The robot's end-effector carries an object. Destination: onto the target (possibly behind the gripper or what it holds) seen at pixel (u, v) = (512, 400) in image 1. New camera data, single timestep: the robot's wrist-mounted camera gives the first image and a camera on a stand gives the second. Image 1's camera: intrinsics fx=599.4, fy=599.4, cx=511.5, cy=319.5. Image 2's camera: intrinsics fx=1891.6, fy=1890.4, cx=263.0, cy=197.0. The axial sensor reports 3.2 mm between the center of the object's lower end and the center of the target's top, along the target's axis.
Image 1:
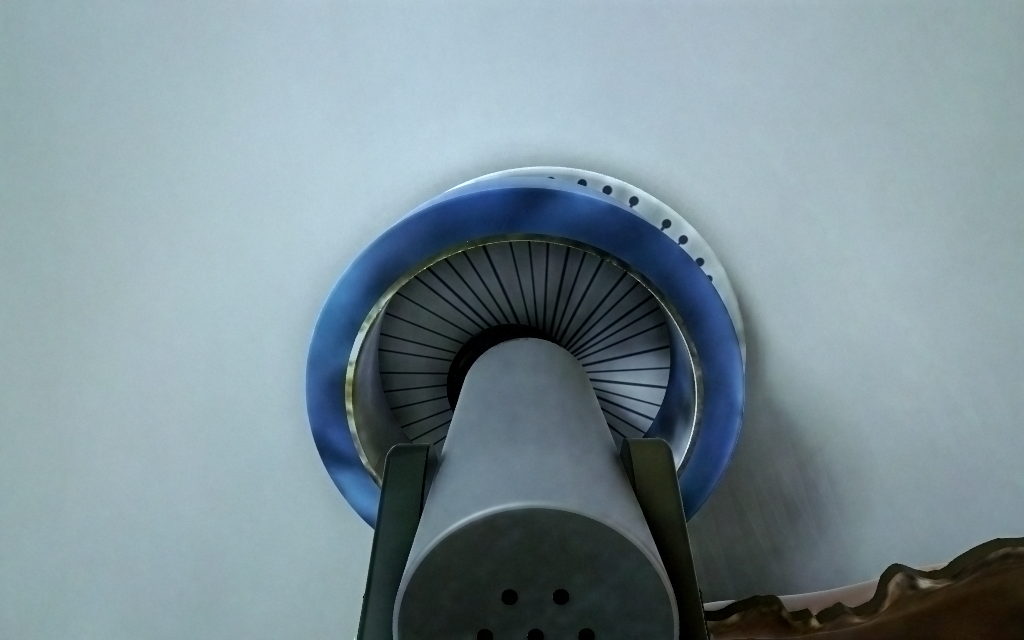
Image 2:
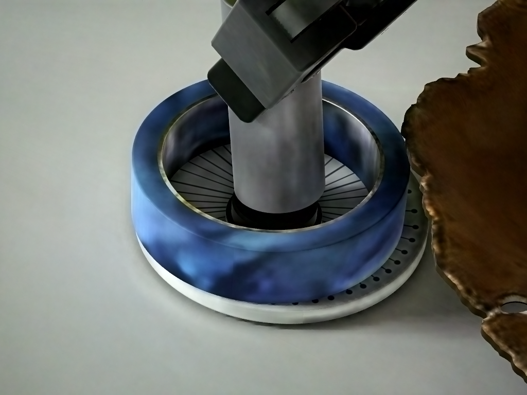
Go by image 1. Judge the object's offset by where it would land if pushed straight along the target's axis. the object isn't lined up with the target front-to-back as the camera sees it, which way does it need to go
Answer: back, away from the camera
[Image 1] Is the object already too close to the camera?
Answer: Yes
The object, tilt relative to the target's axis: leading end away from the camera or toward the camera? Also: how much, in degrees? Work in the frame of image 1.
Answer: away, 8 degrees
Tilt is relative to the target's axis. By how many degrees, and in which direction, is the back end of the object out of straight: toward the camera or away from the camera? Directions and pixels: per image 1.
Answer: 8°, toward the camera
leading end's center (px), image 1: (526, 402)
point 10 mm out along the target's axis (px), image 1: (511, 419)
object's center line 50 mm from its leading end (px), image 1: (530, 507)
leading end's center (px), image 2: (279, 185)
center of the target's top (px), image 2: (275, 199)
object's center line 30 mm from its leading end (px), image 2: (275, 113)
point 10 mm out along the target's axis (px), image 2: (276, 177)
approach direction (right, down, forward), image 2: [-0.05, 0.75, 0.66]
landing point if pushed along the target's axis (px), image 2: (279, 192)
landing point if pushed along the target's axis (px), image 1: (526, 396)
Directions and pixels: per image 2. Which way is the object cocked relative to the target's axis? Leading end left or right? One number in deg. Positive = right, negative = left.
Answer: +6
